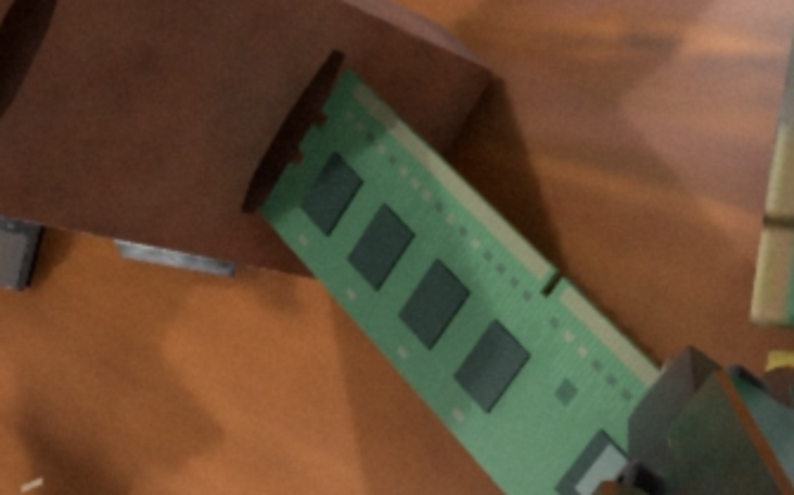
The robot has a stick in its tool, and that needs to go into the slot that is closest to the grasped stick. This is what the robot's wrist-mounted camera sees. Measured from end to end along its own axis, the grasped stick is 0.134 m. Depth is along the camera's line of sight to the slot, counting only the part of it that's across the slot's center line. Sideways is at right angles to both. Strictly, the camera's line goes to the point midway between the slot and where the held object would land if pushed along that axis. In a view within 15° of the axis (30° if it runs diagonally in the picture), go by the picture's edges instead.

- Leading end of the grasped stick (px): [303, 141]
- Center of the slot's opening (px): [292, 134]
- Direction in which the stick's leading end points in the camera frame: [-0.64, -0.63, 0.44]
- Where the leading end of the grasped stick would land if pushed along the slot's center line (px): [301, 138]

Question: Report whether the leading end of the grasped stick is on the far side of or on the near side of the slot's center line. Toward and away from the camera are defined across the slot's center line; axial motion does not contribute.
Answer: Far side

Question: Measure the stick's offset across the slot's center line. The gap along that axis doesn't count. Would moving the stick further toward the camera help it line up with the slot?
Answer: Yes

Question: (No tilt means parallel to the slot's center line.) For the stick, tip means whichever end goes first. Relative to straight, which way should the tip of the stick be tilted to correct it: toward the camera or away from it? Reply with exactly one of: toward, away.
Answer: away

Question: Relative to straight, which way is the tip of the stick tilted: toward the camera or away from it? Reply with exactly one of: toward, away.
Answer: toward

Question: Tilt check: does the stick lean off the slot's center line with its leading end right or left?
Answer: Left

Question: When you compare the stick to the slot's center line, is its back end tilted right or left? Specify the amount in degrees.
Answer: Right, 2°
